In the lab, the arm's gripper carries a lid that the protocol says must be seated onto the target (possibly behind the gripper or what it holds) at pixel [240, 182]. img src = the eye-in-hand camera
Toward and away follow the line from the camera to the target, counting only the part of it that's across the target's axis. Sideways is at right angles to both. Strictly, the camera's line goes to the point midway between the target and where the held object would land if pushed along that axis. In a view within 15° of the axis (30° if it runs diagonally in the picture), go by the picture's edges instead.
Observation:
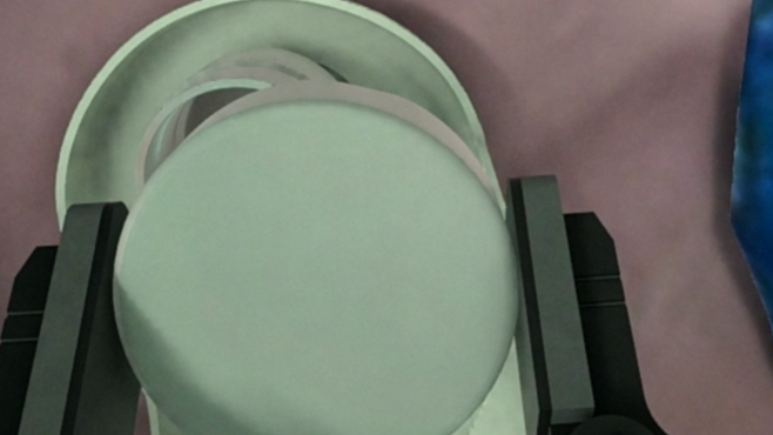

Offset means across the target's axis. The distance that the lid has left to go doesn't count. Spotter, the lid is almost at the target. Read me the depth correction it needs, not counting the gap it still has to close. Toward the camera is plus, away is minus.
-14 mm
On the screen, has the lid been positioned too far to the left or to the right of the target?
It has been positioned too far to the right.
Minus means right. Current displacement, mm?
-20 mm
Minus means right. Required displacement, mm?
20 mm
